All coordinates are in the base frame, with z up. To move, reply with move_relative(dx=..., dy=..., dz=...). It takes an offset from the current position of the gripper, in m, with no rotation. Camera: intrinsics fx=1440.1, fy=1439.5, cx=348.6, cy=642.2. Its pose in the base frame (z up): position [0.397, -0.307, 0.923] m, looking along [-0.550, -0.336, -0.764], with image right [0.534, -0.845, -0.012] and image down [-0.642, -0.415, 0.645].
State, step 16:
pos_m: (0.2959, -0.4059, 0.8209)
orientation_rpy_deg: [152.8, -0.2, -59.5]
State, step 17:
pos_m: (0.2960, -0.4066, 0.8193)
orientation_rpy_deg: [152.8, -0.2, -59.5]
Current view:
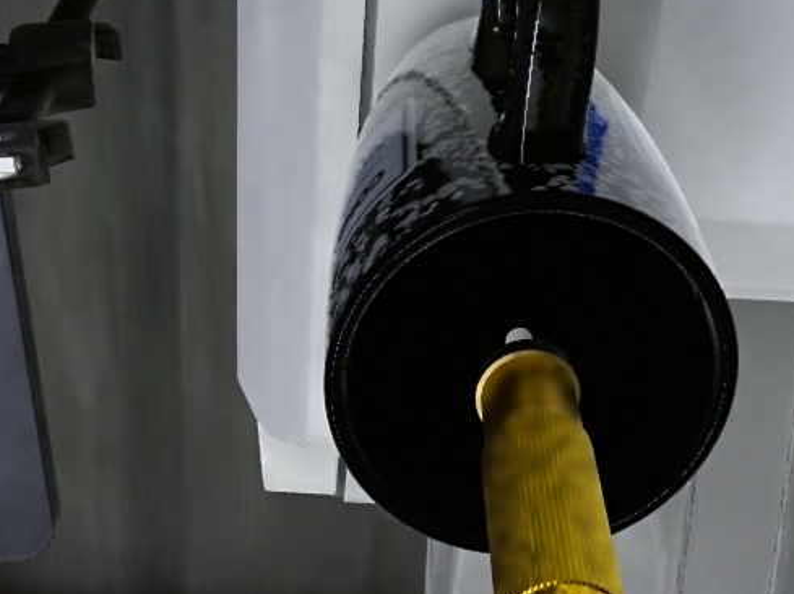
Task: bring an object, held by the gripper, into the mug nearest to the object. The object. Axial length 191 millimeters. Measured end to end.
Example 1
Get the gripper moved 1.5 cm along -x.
move_relative(dx=-0.0150, dy=0.0000, dz=0.0000)

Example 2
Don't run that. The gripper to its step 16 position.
move_relative(dx=-0.0001, dy=0.0007, dz=0.0016)

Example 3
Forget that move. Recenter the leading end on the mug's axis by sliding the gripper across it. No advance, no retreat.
move_relative(dx=-0.0099, dy=-0.0103, dz=0.0000)
